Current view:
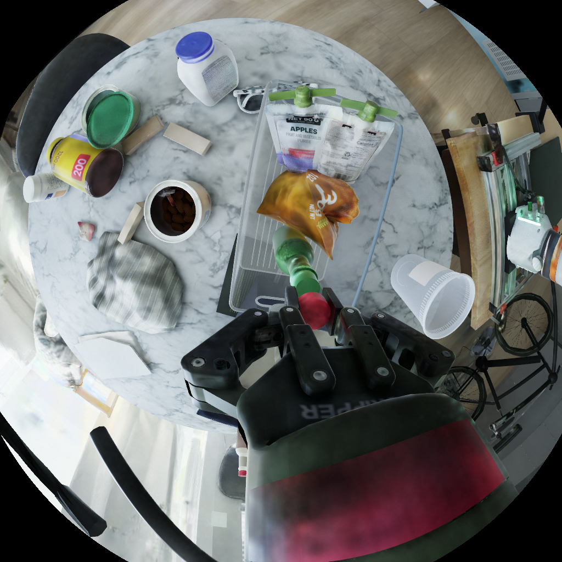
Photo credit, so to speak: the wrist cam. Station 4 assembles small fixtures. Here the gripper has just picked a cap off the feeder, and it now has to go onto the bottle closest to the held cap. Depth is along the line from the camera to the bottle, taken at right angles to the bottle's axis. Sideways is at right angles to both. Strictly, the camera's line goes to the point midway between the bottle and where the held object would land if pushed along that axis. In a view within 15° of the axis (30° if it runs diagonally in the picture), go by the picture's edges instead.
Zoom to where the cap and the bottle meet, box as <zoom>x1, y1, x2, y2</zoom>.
<zoom>250, 250, 350, 350</zoom>
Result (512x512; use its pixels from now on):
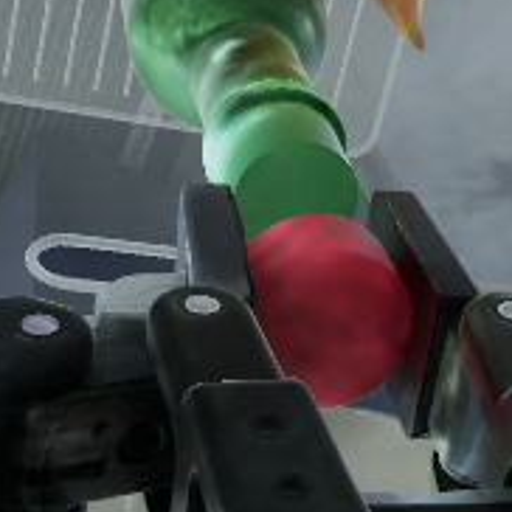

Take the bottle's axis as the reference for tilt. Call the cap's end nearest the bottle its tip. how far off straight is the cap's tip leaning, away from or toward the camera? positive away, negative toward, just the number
+4.3°

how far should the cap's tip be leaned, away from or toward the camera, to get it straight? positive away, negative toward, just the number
-4.3°
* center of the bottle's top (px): (295, 201)
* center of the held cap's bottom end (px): (309, 290)
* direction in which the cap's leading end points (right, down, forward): [-0.07, -0.34, 0.94]
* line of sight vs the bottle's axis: 29.0 deg
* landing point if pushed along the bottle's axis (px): (277, 203)
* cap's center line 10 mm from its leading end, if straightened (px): (323, 328)
